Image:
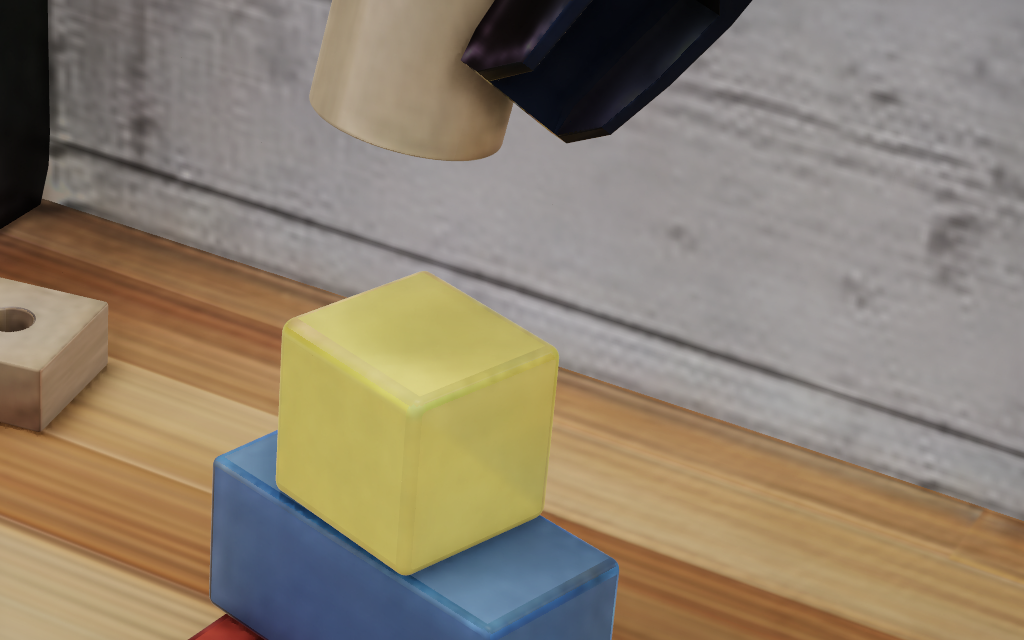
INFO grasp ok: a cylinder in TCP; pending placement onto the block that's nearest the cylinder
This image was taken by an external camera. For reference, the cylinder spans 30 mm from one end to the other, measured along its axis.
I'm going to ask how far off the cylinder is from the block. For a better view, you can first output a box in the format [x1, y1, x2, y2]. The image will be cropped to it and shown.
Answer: [60, 20, 650, 610]
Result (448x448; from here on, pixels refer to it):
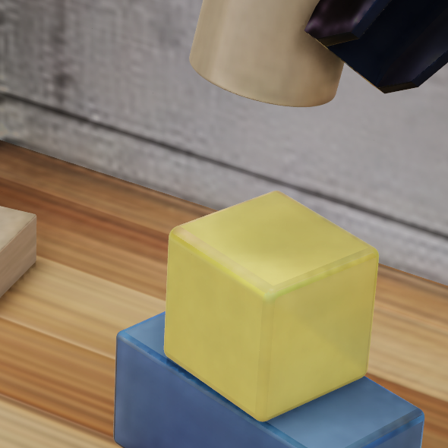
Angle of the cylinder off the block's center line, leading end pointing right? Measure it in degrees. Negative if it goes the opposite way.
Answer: -10
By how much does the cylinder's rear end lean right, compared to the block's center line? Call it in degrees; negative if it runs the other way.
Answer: 10
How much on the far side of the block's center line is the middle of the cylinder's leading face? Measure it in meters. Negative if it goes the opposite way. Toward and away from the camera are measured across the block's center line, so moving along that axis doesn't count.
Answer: 0.0065
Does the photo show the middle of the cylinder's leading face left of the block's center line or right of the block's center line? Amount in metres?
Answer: Left, 0.0044 m
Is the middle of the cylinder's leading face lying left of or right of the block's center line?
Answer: Left
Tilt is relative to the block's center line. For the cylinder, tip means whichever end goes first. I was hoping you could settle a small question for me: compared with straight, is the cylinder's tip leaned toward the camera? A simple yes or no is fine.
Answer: Yes
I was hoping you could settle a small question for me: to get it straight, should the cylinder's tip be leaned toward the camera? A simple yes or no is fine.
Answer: No
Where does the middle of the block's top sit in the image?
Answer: (274, 236)
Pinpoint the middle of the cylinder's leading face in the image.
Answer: (262, 77)
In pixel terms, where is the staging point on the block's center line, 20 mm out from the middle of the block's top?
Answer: (281, 144)
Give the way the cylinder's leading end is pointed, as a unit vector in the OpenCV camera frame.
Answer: [-0.25, 0.89, 0.38]
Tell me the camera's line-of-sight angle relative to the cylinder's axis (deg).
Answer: 71°
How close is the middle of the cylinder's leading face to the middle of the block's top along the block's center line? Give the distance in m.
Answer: 0.0303 m
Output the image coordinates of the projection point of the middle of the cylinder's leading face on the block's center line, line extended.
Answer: (284, 94)
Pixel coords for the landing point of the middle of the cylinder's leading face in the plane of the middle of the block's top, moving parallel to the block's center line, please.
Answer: (253, 218)
